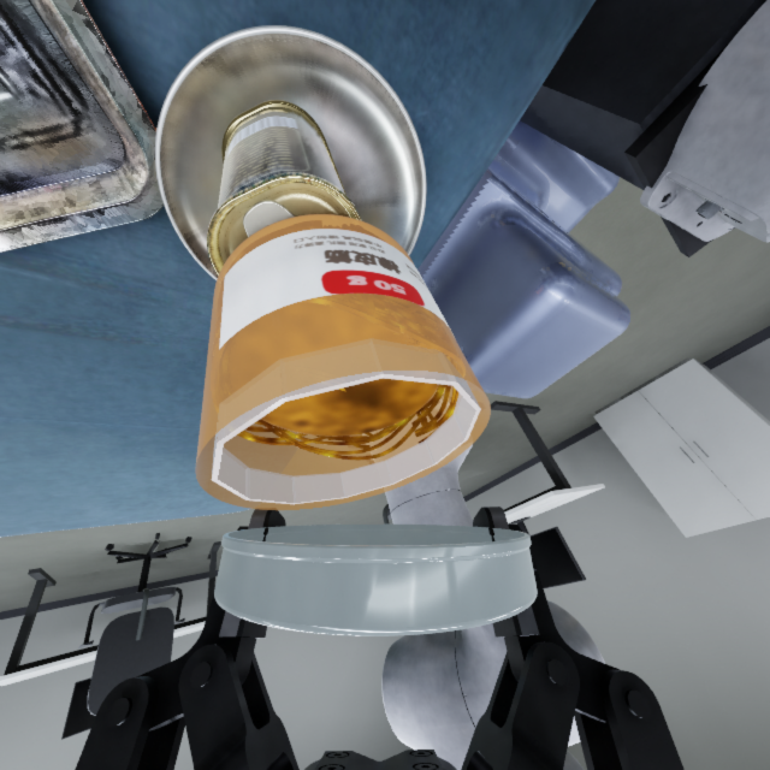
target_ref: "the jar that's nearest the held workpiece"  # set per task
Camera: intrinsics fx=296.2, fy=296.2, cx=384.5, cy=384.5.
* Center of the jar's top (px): (357, 457)
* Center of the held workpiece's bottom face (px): (377, 530)
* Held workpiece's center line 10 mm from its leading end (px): (377, 568)
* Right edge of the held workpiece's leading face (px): (513, 530)
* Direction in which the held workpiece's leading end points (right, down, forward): [0.00, -0.92, 0.39]
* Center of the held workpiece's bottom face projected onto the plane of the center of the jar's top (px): (364, 472)
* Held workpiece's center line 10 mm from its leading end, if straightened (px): (386, 567)

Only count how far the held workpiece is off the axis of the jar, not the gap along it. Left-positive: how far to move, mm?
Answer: 1.2 mm

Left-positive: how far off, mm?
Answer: -1.2 mm

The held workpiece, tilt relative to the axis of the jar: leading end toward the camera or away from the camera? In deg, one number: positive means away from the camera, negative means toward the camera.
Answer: -13

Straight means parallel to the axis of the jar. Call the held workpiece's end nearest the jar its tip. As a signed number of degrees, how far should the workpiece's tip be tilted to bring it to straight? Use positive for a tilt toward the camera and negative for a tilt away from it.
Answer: -13°

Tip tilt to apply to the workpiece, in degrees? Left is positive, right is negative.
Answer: +15°

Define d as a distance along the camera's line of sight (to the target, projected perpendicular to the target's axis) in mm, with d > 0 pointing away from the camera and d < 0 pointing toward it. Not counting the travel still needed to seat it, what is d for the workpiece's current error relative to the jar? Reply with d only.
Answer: 14.6
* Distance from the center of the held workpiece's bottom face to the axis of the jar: 14.6 mm
